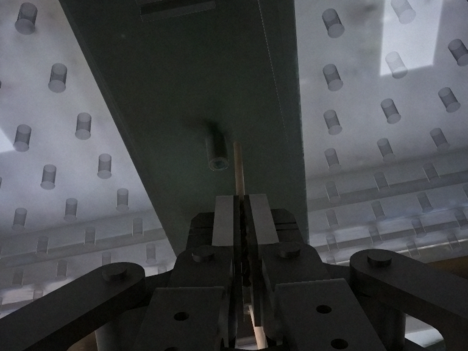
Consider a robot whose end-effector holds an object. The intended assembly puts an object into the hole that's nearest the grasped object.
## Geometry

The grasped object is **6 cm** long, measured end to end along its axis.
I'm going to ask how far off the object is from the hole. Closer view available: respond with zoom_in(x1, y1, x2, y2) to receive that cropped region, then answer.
zoom_in(130, 30, 330, 230)
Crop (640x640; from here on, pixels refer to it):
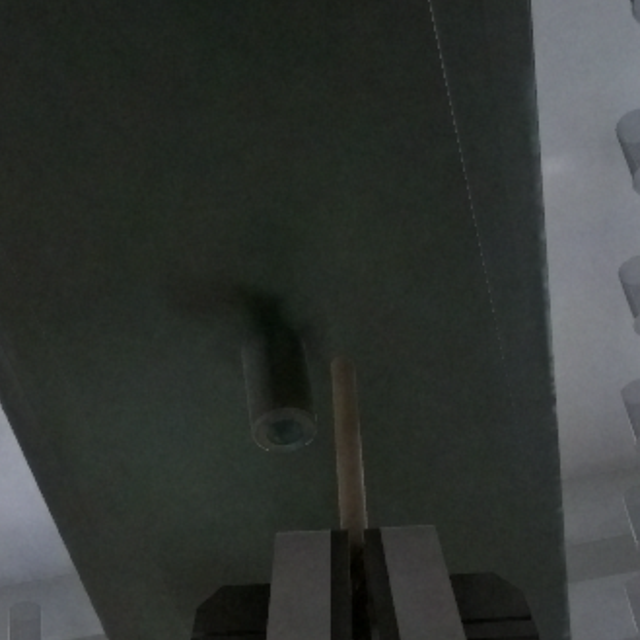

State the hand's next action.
Tilt the object's tail end 4° right and 10° to the far side, pivoting on its leading end. Move the object 7.6 mm left and 20.8 mm to the far side. Then guide it straight in.

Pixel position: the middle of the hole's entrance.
(285, 432)

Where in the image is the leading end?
(342, 363)

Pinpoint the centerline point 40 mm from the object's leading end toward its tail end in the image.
(361, 639)

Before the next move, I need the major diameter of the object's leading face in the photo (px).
23 px

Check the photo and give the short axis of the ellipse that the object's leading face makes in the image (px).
19 px

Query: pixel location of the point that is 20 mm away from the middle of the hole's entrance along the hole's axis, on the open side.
(303, 566)

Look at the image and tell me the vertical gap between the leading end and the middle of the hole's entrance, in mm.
9.8 mm

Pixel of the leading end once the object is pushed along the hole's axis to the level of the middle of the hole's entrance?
(331, 298)

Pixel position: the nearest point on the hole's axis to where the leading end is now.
(294, 496)
